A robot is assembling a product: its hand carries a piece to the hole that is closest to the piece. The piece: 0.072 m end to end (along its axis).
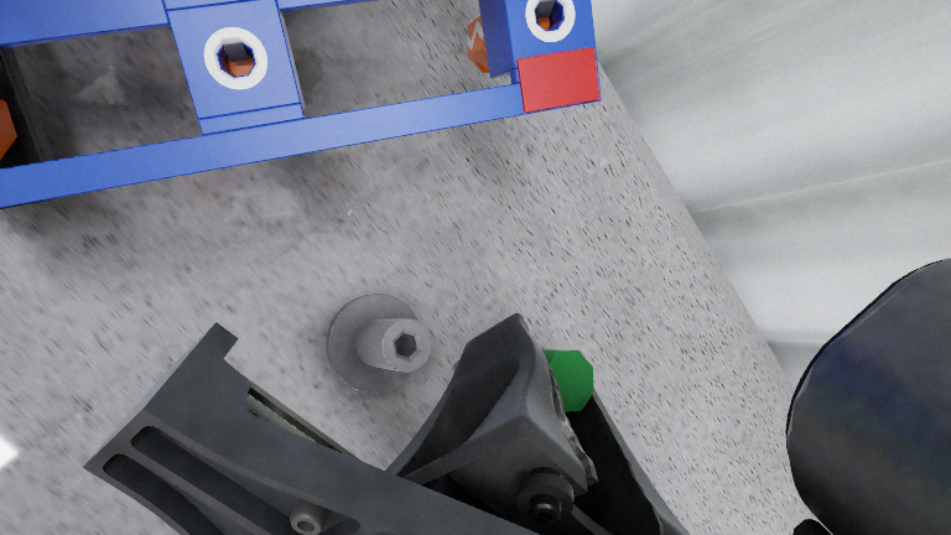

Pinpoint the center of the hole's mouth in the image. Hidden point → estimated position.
(407,345)
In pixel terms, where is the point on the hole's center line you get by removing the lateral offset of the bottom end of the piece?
(435,347)
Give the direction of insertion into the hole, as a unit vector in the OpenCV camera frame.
[-0.50, 0.09, 0.86]
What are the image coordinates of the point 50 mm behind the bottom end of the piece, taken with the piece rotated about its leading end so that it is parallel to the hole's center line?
(534,377)
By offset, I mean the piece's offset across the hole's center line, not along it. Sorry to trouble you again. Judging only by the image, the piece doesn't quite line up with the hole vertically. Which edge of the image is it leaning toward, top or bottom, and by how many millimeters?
Bottom, 6.3 mm
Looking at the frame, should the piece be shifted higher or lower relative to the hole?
Higher
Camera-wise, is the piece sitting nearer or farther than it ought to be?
farther
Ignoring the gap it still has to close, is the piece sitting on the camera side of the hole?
No
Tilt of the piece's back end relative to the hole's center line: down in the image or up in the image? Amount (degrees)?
up, 0.4 degrees
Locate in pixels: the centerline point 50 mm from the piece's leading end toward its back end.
(525,375)
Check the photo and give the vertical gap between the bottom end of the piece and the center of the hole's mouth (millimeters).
25.8 mm
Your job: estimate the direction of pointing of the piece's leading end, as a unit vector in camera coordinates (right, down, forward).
[-0.45, 0.11, 0.89]
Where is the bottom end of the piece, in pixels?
(455,367)
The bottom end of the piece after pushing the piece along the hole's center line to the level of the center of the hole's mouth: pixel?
(426,363)
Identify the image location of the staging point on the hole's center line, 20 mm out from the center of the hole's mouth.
(428,347)
